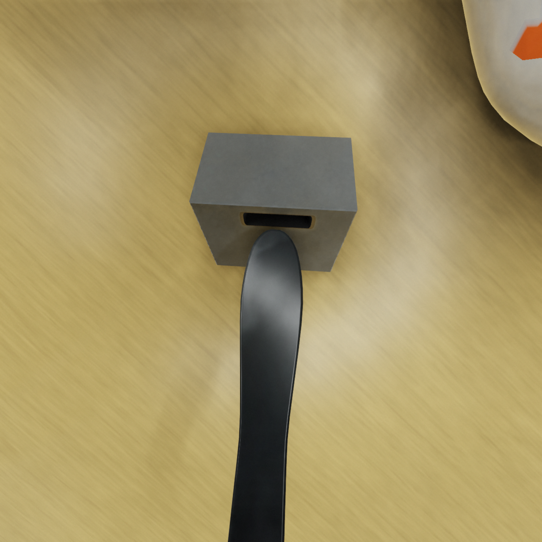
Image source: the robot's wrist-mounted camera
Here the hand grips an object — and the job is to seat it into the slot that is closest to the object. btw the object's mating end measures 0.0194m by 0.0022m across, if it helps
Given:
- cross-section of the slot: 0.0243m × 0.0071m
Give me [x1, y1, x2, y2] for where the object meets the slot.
[150, 150, 450, 450]
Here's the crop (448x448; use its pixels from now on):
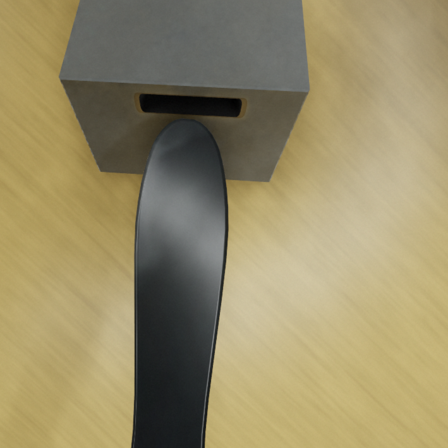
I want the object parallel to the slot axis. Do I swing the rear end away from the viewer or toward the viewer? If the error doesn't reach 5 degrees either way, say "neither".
Toward
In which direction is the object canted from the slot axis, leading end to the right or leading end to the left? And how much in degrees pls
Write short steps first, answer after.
Leading end at (187, 119)
50 mm back along its center line: (173, 352)
If it were straight, that would be at (168, 353)
The difference has a component of 5.0 px to the right
At about 5.37 px/mm, that's 5.0 / 5.37 = 0.9 mm
Its rear end leans asin(0.9 / 50) = 1° that way, so its leading end points to the left
So: Left, 1 degree
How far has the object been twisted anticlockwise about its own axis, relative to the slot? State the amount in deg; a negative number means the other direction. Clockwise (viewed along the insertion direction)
-7
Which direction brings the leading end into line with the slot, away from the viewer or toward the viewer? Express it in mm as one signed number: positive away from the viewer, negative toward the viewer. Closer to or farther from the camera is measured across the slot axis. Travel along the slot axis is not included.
0.5
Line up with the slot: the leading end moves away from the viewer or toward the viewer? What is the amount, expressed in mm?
Away, 0.5 mm
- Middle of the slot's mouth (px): (190, 105)
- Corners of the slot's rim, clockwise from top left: (138, 93), (243, 98), (239, 117), (141, 112)
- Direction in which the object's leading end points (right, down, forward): [0.06, -0.95, 0.29]
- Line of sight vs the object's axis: 64 degrees
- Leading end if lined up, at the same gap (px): (188, 121)
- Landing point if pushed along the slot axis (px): (189, 104)
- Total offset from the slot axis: 0.6 mm
